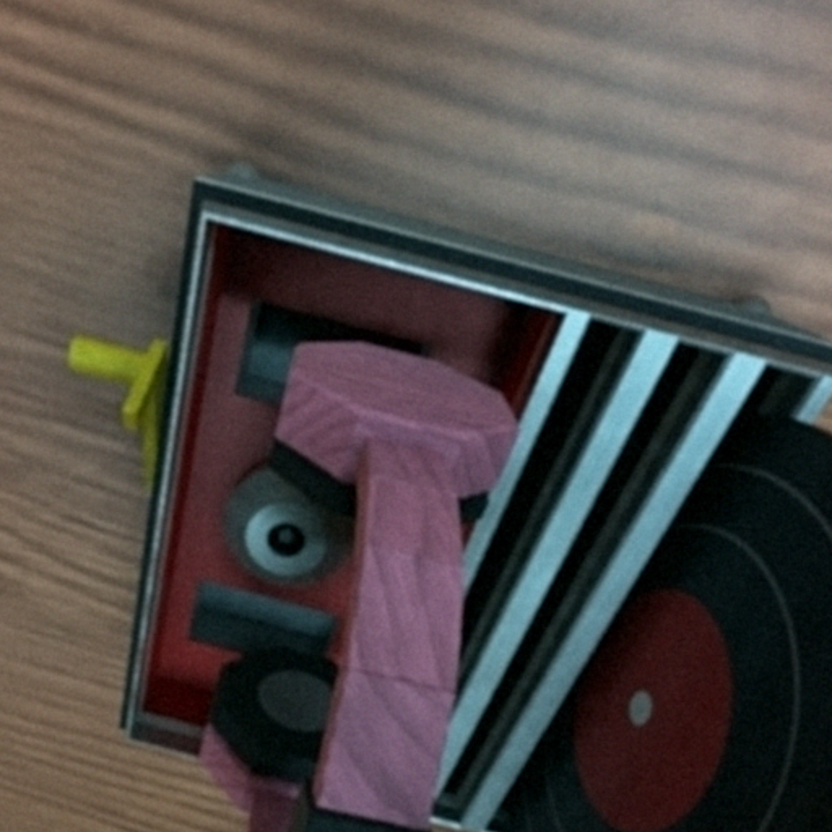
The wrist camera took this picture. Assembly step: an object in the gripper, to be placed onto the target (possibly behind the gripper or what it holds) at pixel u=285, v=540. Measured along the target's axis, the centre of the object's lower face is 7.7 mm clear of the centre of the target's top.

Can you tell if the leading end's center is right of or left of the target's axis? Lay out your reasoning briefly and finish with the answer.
Leading end at (333, 555), target at (285, 540)
Gap along the axis ≈ 7.7 mm
Pushed straight on, it lands at (334, 541)
Its miss has a component of 48.5 px right
Scale that way ≈ 3.67 px/mm
Offset = 48.5 / 3.67 = 13.2 mm
=> right
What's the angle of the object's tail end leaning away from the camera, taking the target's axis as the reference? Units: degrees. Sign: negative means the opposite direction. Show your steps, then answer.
Leading end at (333, 555)
50 mm back along its center line: (328, 681)
If it were straight, that would be at (316, 674)
The difference has a component of 4.4 px away from the camera
At about 3.85 px/mm, that's 4.4 / 3.85 = 1.1 mm
Its tail end leans asin(1.1 / 50) = 1° that way, so its leading end points toward the camera
=> 1
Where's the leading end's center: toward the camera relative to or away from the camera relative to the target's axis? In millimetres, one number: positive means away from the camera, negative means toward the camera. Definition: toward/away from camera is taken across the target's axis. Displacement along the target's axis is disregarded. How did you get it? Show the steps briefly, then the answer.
Leading end at (333, 555), target at (285, 540)
Gap along the axis ≈ 7.7 mm
Pushed straight on, it lands at (334, 541)
Its miss has a component of 8.4 px toward the camera
Scale that way ≈ 3.24 px/mm
Offset = 8.4 / 3.24 = 2.6 mm
=> -2.6
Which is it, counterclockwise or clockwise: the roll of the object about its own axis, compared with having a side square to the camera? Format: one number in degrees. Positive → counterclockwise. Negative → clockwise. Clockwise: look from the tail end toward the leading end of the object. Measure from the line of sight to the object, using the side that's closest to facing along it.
-14
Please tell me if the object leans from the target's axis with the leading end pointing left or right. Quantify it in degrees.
left, 3°
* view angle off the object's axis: 31°
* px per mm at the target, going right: 3.6
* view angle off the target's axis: 29°
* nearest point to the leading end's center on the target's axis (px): (282, 553)
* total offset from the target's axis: 13.5 mm
